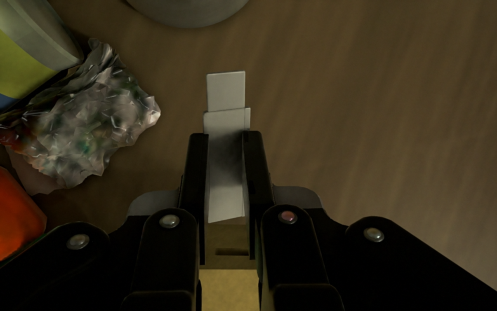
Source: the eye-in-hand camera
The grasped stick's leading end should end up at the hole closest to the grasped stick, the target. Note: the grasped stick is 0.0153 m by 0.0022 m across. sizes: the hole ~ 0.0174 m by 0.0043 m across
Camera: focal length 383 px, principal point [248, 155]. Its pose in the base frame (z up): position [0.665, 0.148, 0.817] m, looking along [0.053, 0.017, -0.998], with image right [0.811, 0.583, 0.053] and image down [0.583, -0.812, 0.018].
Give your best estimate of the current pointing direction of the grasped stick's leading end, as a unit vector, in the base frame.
[0.51, -0.71, -0.49]
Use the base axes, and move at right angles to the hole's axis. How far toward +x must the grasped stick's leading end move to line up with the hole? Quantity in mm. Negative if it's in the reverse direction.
3
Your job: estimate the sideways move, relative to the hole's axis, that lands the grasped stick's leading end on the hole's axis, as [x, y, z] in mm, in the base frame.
[3.4, 2.6, -0.3]
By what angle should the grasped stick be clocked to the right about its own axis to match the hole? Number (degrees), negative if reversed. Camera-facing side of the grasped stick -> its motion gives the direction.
-17
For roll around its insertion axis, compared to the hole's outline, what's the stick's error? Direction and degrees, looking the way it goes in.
Counterclockwise 17°
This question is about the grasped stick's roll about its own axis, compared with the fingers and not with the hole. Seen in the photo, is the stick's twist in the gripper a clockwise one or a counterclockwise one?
It's a counterclockwise twist.
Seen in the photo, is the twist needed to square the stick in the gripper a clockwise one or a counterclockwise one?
It's a clockwise twist.
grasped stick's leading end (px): [226, 218]
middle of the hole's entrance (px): [236, 251]
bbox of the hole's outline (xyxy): [214, 247, 259, 255]
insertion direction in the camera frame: [-0.04, 0.87, 0.50]
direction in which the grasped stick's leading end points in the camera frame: [-0.03, 0.86, 0.51]
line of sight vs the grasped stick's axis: 50°
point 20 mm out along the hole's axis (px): [238, 211]
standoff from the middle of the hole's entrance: 17 mm
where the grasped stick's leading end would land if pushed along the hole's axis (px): [225, 252]
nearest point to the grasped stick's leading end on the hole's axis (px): [238, 217]
